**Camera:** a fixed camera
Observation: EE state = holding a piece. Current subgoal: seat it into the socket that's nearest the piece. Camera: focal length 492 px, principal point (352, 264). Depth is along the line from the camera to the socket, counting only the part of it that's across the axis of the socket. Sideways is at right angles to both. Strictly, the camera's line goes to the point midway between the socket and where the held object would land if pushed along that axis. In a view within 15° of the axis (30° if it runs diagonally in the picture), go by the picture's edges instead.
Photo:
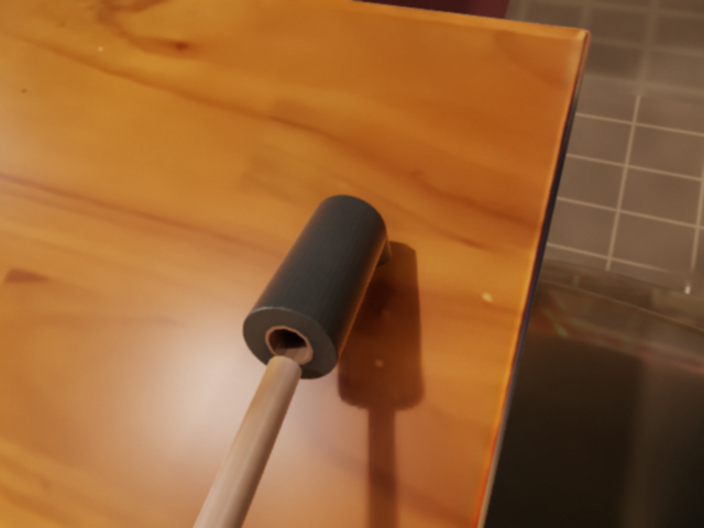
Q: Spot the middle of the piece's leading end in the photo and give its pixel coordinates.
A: (286, 365)
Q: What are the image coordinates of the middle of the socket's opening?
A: (288, 346)
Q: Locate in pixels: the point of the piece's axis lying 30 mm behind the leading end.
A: (235, 482)
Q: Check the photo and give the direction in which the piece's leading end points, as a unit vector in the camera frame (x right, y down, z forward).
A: [0.26, -0.66, 0.71]
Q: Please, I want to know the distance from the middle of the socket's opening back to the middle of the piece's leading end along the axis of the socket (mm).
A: 4.8 mm
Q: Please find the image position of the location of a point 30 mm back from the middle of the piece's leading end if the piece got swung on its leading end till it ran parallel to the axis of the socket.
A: (231, 477)
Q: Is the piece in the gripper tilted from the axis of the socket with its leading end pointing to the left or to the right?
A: Left
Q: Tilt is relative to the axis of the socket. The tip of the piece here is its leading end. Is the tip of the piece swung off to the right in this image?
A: No.
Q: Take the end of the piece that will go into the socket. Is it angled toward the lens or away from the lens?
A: Toward the lens
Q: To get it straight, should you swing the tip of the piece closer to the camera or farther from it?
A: farther
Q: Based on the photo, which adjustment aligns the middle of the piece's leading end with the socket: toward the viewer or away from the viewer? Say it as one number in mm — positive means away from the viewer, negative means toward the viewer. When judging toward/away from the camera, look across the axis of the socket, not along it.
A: -1.2
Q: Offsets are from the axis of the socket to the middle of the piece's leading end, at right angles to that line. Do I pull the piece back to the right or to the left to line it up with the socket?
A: left
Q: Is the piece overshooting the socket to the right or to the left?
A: right
